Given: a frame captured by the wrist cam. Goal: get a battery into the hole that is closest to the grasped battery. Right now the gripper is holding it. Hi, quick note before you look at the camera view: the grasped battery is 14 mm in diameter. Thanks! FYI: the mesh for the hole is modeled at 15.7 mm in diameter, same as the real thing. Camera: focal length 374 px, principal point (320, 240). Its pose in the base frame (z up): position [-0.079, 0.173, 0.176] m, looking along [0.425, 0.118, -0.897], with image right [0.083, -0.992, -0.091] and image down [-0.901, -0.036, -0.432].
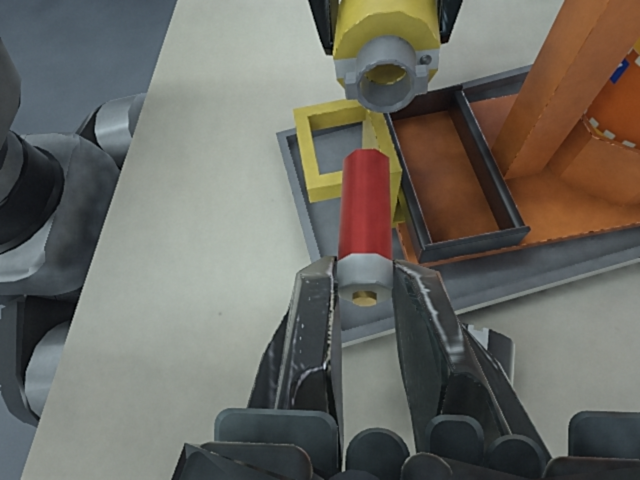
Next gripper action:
Shift the battery 0.5 cm right and 1.0 cm towards the camera. Then push it straight in.

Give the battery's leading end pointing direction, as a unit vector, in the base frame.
[1.00, 0.02, -0.09]

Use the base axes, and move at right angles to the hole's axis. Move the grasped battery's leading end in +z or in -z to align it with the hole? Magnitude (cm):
+z, 1.0 cm

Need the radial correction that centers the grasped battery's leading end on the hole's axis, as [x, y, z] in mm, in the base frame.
[0.8, -5.1, 10.4]

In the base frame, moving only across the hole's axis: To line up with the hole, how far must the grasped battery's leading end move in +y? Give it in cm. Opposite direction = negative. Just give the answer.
-0.5

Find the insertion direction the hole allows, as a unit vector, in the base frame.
[1.00, 0.00, -0.08]
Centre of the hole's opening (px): (385, 88)
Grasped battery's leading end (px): (366, 163)
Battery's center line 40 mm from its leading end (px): (364, 280)
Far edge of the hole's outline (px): (384, 109)
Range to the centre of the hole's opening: 12.9 cm
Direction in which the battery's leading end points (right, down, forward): [0.07, -0.86, 0.51]
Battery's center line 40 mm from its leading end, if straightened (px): (362, 281)
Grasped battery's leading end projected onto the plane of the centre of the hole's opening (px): (368, 114)
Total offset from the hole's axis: 1.2 cm
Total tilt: 1°
